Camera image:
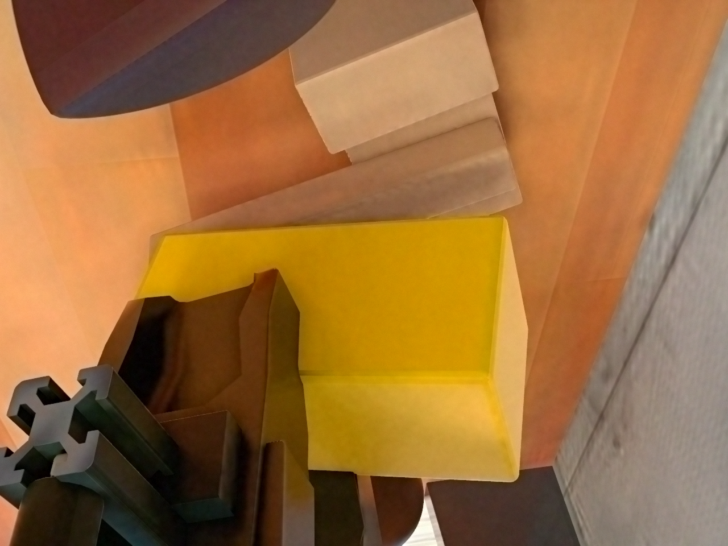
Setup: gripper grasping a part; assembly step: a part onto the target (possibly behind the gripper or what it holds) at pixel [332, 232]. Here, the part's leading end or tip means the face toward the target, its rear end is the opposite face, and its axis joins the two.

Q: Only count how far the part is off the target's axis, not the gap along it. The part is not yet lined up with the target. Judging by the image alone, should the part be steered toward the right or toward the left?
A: Toward the left
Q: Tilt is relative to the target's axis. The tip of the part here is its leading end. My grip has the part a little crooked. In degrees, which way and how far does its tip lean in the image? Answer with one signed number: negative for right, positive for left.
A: -19°
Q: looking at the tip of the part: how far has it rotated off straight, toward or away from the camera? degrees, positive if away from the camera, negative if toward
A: -2°
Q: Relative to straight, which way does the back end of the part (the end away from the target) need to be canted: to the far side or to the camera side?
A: Camera side
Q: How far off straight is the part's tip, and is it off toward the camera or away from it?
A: 2°, toward the camera
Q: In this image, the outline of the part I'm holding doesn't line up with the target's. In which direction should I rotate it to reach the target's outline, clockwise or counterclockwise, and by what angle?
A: Counterclockwise, 2°.
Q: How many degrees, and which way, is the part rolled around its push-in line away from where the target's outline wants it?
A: 2° clockwise.
